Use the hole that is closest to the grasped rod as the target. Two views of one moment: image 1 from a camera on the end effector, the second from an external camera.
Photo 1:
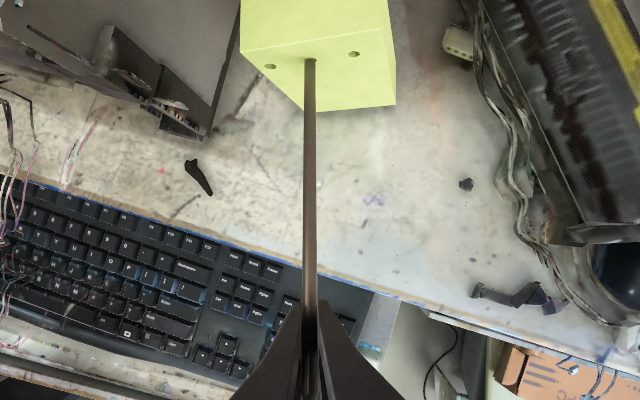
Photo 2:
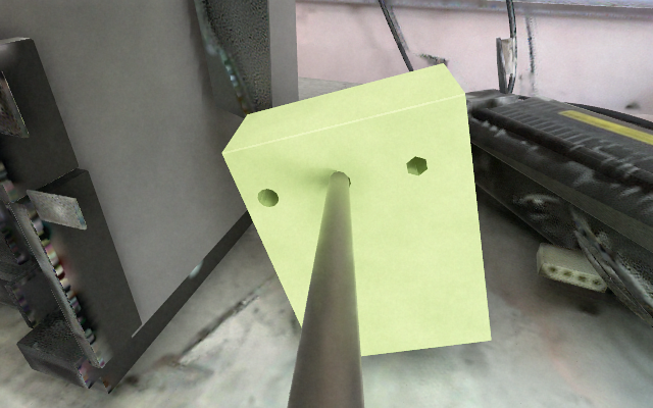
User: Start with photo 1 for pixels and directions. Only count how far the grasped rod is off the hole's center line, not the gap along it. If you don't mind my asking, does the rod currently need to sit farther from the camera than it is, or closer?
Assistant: farther

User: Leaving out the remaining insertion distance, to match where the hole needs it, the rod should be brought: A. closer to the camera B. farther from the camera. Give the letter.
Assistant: B

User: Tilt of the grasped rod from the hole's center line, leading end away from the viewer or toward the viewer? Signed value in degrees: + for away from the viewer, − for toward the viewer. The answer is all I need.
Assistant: 18

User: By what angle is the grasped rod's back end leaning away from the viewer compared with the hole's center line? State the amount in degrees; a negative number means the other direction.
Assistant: -18
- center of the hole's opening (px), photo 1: (310, 60)
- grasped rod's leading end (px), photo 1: (309, 63)
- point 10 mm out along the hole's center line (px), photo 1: (310, 80)
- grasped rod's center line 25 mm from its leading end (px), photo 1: (309, 105)
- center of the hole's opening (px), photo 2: (339, 182)
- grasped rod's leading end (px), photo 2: (338, 181)
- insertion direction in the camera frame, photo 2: [0.07, -0.54, 0.84]
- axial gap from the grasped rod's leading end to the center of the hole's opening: 2.1 mm
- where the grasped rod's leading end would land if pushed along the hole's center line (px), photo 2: (339, 177)
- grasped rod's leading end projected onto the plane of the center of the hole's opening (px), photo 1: (309, 58)

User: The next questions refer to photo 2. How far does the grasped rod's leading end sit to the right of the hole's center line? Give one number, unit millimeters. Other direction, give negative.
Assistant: -0.3

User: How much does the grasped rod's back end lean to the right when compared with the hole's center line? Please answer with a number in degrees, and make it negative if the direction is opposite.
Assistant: 0
